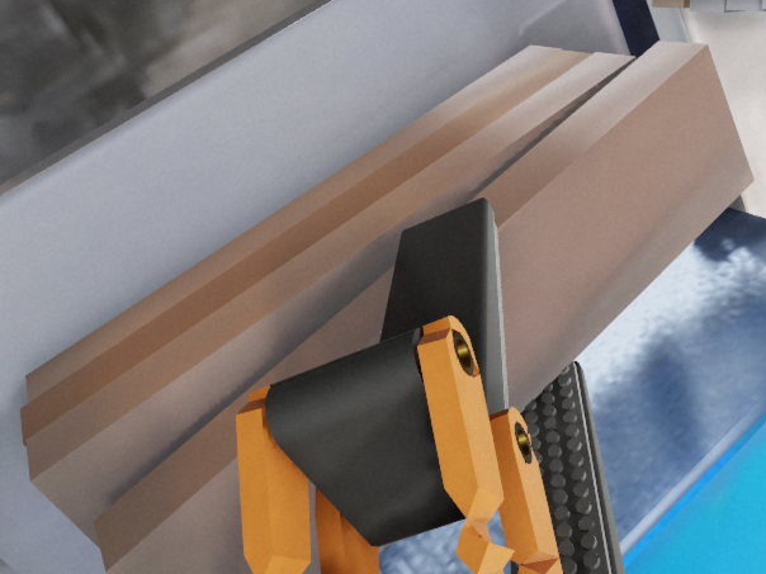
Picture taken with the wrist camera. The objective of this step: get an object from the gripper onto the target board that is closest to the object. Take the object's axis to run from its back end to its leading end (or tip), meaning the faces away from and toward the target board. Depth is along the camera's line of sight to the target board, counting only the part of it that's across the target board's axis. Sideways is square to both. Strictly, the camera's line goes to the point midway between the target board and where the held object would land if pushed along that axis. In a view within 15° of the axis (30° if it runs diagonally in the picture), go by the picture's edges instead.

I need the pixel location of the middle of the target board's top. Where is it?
(419, 304)

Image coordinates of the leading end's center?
(460, 310)

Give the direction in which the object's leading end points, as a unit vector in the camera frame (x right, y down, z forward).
[-0.54, -0.22, 0.81]

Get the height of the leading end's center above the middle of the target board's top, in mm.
7.1

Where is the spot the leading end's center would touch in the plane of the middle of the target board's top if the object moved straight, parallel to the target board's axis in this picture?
(447, 301)

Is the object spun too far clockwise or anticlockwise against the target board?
anticlockwise

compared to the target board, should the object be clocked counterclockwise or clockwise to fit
clockwise

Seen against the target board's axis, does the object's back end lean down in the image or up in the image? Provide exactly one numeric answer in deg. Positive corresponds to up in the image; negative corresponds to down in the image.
1.3

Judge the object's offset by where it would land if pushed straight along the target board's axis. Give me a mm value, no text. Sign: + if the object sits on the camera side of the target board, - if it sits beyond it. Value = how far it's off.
-6.4

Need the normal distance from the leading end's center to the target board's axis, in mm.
8.0
